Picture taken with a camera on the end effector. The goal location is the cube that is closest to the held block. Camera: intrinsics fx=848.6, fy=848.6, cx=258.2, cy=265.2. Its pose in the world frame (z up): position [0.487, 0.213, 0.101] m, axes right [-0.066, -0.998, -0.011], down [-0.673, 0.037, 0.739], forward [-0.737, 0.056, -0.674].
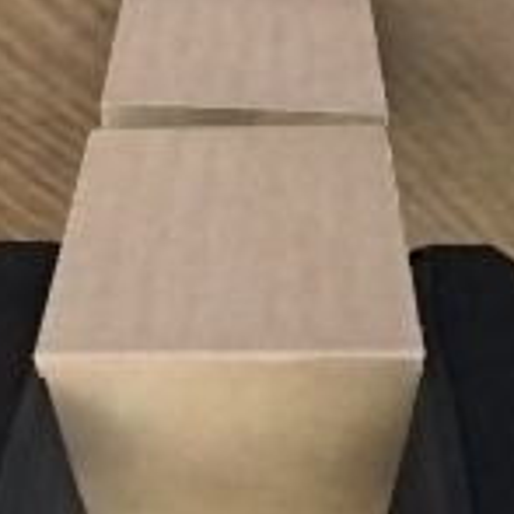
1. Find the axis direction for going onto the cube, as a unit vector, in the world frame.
[0.00, 0.00, -1.00]
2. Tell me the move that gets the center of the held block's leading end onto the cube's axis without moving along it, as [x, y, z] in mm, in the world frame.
[-1.8, 0.3, 0.0]
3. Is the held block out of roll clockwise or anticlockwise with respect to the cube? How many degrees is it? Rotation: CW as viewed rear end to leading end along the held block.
anticlockwise, 4°
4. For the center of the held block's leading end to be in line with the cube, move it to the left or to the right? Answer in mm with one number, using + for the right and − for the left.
-0.1
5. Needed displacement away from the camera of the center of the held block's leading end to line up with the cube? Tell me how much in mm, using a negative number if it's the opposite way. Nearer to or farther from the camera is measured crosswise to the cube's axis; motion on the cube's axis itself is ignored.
1.9
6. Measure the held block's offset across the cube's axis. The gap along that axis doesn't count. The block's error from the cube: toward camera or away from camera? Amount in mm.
Toward camera, 1.9 mm.
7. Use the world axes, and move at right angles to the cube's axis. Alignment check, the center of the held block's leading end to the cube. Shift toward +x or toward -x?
-x
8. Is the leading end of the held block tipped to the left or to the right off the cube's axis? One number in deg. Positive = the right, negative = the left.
0
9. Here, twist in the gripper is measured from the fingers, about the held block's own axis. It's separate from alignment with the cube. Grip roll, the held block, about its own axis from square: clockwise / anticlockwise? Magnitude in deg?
anticlockwise, 2°
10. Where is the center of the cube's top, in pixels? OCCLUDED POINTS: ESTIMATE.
x=241, y=213
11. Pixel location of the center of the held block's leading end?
x=242, y=228
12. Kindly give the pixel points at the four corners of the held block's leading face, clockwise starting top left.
x=89, y=124, x=386, y=119, x=364, y=312, x=127, y=315
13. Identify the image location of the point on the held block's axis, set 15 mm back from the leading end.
x=239, y=335
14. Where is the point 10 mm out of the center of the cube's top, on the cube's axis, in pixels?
x=239, y=278
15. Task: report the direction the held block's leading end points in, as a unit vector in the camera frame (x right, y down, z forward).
[0.00, -0.73, 0.69]
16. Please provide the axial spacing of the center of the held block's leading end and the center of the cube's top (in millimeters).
4.3 mm
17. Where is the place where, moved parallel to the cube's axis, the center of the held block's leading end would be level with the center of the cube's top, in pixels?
x=243, y=201
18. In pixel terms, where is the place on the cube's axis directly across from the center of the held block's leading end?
x=240, y=240
